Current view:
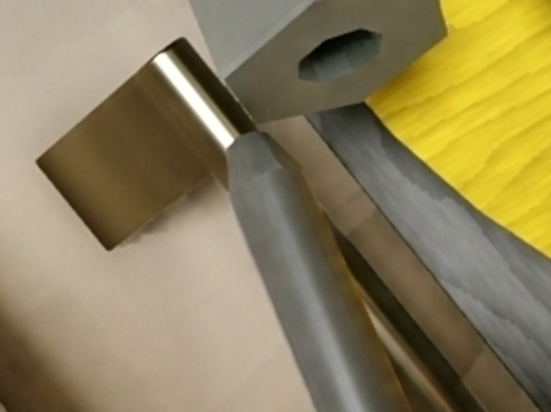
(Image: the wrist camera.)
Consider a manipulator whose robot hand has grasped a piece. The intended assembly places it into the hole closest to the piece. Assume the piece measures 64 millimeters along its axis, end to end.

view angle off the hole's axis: 64°
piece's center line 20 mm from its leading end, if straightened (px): [329, 344]

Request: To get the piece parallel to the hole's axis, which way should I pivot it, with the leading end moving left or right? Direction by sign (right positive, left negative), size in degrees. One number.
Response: 1

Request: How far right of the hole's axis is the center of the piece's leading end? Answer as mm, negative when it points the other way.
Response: -11

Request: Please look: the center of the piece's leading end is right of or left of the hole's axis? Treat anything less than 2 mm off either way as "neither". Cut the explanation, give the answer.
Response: left
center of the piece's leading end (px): [246, 141]

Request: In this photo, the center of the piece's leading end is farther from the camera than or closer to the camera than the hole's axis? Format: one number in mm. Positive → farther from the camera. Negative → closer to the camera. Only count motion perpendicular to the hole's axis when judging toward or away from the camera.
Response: 4

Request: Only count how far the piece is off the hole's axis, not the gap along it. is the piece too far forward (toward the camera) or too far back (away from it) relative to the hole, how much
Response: too far back, 4 mm
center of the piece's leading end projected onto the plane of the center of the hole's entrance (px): [238, 122]
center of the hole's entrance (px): [340, 56]
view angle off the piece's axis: 67°
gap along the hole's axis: 2 mm
